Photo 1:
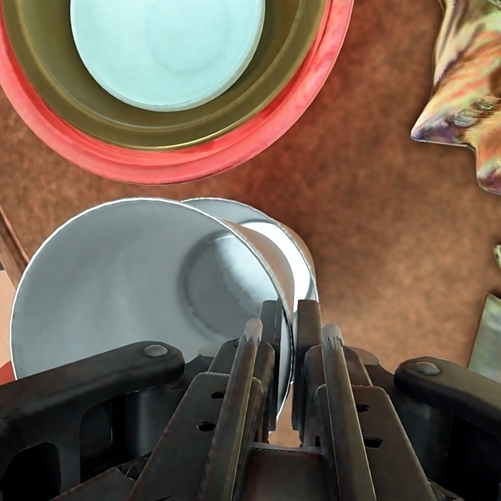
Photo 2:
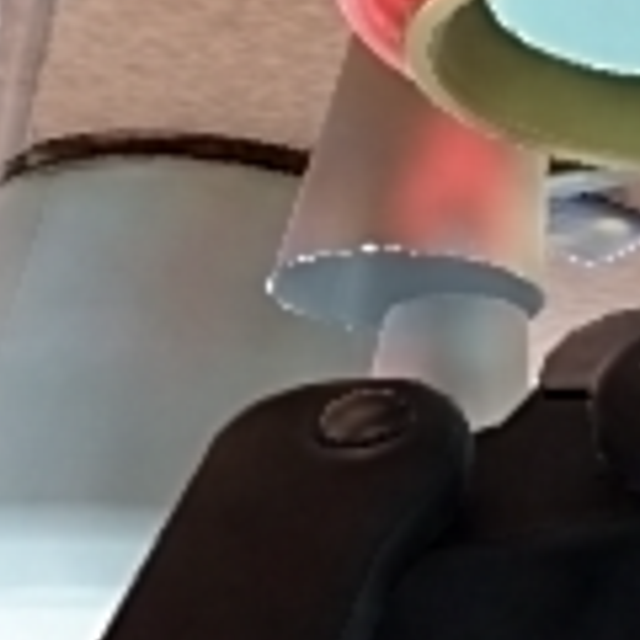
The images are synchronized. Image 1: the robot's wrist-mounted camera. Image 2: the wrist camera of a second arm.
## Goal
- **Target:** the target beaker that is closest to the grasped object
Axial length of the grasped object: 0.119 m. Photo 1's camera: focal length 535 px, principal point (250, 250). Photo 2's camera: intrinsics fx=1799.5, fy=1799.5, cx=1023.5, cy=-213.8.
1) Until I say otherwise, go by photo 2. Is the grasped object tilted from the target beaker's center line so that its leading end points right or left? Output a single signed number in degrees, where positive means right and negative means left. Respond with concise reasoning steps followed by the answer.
Leading end at (458, 312)
20 mm back along its center line: (453, 360)
If it were straight, that would be at (451, 359)
The difference has a component of 2.1 px right
At about 2.5 px/mm, that's 2.1 / 2.5 = 0.8 mm
Its tail end leans asin(0.8 / 20) = 2° that way, so its leading end points left
Answer: -2

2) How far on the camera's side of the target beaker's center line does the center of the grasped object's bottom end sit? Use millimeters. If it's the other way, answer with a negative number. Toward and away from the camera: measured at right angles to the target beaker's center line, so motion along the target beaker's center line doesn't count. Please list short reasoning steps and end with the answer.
Photo 2: leading end at (458, 312), target beaker at (409, 295)
Photo 1: leading end at (235, 286), target beaker at (207, 308)
Let g be the gap along the axis, d the offset away from photo 2's camera, and s the offset to the right in photo 2
s ≈ 20.4 mm
In photo 2 it looks 5.3 mm out along the axis: 0.95 g + 0.31 d = 5.3
In photo 1 it looks -1.5 mm across the axis (down is positive): 1.0 d - 0.08 s = -1.5
Solving: g = 5.5 mm, d = 0.1 mm
Answer: -0.1

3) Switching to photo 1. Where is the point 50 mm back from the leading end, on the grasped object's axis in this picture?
(209, 303)

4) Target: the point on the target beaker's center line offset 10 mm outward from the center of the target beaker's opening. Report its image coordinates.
(201, 312)

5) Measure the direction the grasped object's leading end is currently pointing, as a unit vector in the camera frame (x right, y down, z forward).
[0.18, -0.07, 0.98]

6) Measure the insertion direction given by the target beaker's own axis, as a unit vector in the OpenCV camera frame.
[0.21, -0.09, 0.97]

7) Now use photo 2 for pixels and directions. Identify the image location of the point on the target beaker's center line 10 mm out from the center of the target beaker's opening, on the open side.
(406, 319)

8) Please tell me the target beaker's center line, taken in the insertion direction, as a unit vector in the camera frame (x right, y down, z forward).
[-0.03, -0.83, 0.56]

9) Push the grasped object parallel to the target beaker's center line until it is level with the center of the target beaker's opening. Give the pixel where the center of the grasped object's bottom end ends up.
(459, 299)

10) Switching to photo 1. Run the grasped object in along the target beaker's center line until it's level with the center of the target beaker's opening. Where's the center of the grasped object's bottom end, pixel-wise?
(238, 284)

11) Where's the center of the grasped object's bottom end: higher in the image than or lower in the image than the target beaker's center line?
Higher

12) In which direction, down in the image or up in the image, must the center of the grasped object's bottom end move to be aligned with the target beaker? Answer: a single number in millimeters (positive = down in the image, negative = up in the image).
12.8
